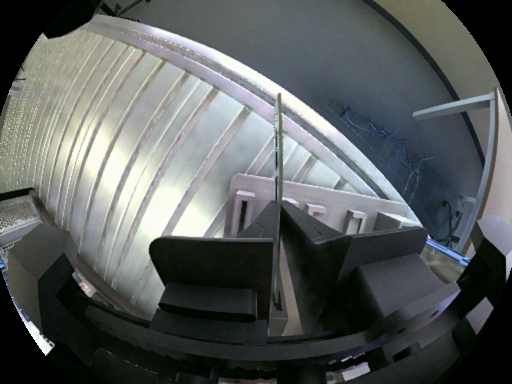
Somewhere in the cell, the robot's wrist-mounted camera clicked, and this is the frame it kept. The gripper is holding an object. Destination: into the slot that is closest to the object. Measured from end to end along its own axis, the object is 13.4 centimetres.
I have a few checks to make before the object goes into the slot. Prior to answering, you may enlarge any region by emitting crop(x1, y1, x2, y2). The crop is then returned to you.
crop(170, 90, 400, 320)
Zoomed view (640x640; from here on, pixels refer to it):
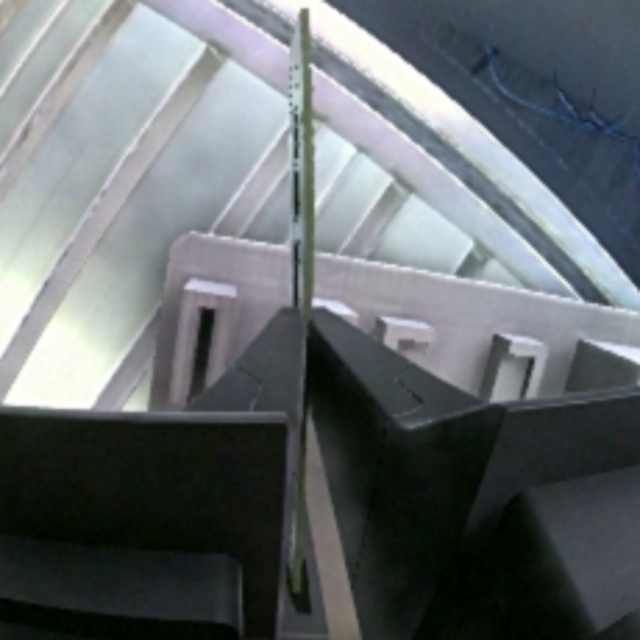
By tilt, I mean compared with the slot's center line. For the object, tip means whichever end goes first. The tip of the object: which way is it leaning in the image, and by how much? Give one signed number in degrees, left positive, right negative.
-9°
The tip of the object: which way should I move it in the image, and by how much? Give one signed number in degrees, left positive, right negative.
9°
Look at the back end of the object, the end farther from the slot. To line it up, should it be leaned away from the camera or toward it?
Away
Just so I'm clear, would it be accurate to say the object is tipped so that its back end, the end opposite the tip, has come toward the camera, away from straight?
Yes
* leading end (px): (292,554)
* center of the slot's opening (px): (297,574)
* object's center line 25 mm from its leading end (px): (296,484)
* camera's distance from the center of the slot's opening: 15.6 cm
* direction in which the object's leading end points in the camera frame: [0.02, 0.98, 0.22]
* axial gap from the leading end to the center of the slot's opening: 7.4 mm
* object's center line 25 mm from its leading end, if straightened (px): (312,481)
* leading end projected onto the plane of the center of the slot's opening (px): (287,573)
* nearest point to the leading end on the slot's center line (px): (302,555)
